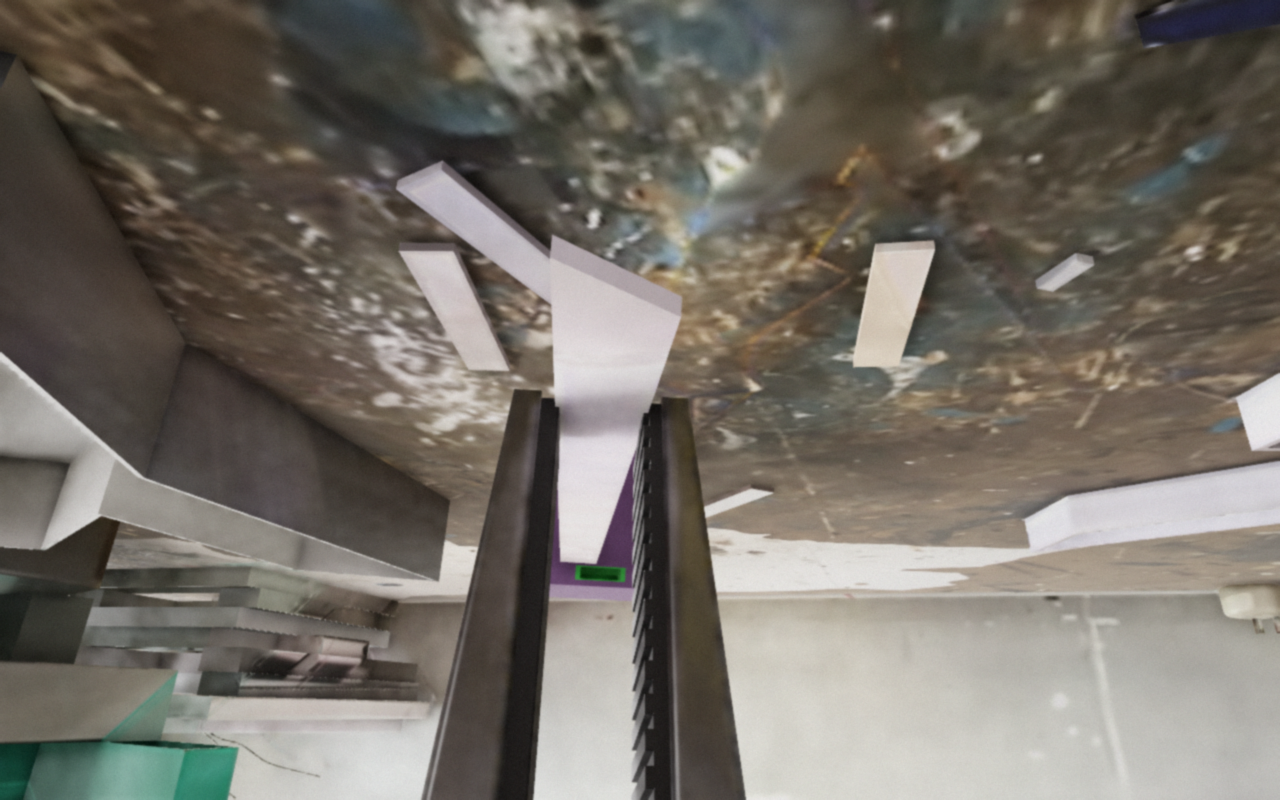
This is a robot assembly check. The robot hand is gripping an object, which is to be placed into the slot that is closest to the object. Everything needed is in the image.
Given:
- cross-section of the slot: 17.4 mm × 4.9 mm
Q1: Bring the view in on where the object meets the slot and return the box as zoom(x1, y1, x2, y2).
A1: zoom(490, 520, 640, 670)
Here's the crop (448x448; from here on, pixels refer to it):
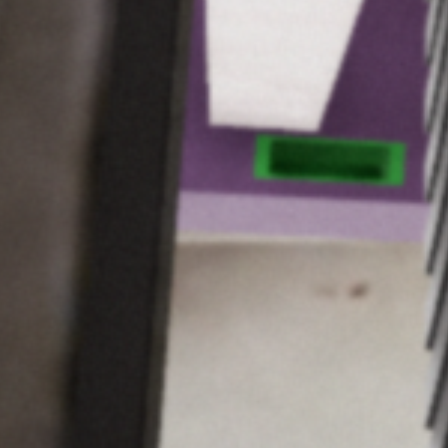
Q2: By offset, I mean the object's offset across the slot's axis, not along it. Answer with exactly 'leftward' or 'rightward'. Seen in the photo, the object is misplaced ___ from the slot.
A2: leftward
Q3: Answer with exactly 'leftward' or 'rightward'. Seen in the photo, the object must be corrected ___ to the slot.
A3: rightward
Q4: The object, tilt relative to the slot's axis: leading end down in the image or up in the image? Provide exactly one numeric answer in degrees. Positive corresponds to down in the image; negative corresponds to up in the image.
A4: -3
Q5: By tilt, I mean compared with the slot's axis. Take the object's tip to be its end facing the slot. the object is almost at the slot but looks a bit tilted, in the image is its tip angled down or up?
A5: its tip is angled up.
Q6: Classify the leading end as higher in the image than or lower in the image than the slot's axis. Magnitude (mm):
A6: higher, 5.0 mm
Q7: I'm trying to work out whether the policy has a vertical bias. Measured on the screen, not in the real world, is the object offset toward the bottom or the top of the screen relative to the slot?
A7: Top
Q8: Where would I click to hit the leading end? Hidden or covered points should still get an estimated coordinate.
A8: [264, 117]
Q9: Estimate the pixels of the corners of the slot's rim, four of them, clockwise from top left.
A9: [270, 139], [390, 146], [389, 180], [268, 174]
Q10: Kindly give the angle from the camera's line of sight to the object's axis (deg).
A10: 7 degrees
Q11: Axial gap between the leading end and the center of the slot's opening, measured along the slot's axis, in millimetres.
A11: Unclear from nearly end-on: about 0 to 28 mm. A look from the side would settle it.
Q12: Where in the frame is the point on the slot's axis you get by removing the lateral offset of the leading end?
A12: [331, 154]
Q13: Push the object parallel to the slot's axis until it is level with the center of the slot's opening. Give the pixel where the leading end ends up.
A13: [263, 124]
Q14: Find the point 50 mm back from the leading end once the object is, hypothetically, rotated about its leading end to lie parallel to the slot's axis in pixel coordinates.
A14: [273, 45]
